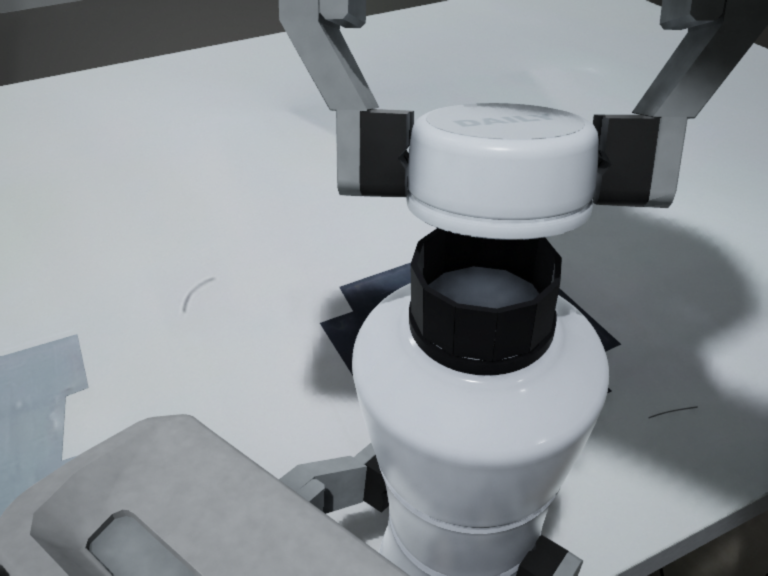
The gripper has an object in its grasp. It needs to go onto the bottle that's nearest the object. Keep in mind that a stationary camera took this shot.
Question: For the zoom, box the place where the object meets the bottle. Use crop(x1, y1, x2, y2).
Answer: crop(370, 80, 650, 360)
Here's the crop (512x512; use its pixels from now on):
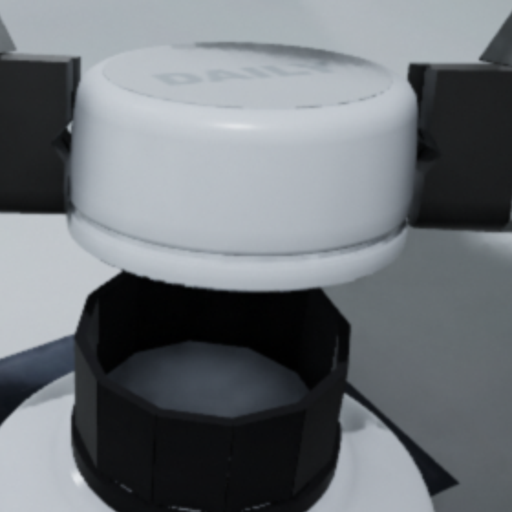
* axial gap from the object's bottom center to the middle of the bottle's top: 12.4 mm
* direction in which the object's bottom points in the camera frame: [0.00, 0.89, 0.46]
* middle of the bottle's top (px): [212, 331]
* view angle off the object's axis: 70°
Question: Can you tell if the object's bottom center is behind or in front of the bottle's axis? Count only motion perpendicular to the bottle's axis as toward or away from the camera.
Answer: behind
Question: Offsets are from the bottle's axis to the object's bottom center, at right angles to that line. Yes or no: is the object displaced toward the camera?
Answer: No
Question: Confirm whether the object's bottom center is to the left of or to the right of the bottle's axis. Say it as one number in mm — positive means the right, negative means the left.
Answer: 1.3
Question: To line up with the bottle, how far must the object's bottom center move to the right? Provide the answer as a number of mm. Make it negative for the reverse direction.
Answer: -1.3
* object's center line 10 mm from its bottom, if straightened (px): [239, 156]
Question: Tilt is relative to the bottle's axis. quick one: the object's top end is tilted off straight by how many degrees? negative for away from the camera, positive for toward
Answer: -14°
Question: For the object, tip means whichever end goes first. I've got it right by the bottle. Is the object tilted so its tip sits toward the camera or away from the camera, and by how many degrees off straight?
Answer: Tip toward the camera, 14°
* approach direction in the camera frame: [0.04, 0.75, 0.66]
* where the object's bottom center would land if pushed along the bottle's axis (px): [224, 309]
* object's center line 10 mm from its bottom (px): [239, 148]
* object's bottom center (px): [232, 228]
